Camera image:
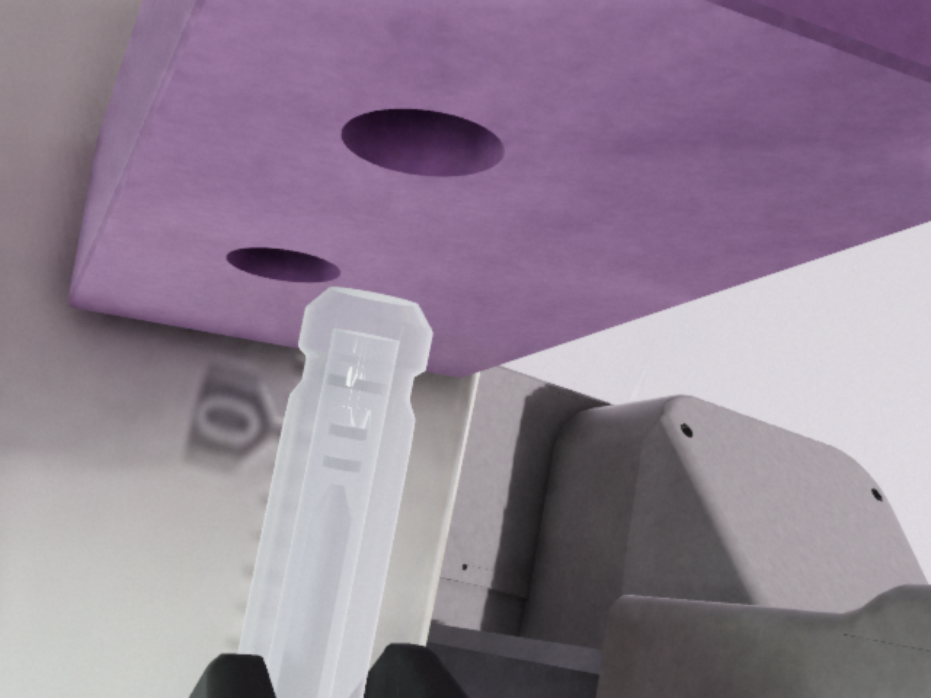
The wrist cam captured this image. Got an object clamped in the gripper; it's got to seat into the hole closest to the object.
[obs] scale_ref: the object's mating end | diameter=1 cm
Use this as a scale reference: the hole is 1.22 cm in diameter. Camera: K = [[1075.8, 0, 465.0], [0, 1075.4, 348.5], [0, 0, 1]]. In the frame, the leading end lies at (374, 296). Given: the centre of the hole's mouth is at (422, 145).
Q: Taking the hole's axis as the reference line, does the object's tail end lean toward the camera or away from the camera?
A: away

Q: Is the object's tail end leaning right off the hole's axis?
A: no

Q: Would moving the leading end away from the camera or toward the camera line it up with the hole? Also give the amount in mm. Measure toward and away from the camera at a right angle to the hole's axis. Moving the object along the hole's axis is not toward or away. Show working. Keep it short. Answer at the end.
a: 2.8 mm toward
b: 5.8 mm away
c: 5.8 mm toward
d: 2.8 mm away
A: Leading end at (374, 296), hole at (422, 145)
Gap along the axis ≈ 10.5 mm
Pushed straight in, it lands at (388, 170)
Its miss has a component of 28.9 px away from the camera
Scale that way ≈ 5.0 px/mm
Offset = 28.9 / 5.0 = 5.8 mm
Answer: c

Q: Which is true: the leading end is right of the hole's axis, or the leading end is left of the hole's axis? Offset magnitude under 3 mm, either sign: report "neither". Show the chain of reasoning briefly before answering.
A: Leading end at (374, 296), hole at (422, 145)
Gap along the axis ≈ 10.5 mm
Pushed straight in, it lands at (388, 170)
Its miss has a component of 31.0 px left
Scale that way ≈ 13.02 px/mm
Offset = 31.0 / 13.02 = 2.4 mm
Answer: neither

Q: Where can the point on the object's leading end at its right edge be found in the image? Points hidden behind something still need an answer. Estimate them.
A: (434, 308)

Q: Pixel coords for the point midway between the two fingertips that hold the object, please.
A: (293, 687)

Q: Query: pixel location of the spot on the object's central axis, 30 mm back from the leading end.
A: (298, 682)
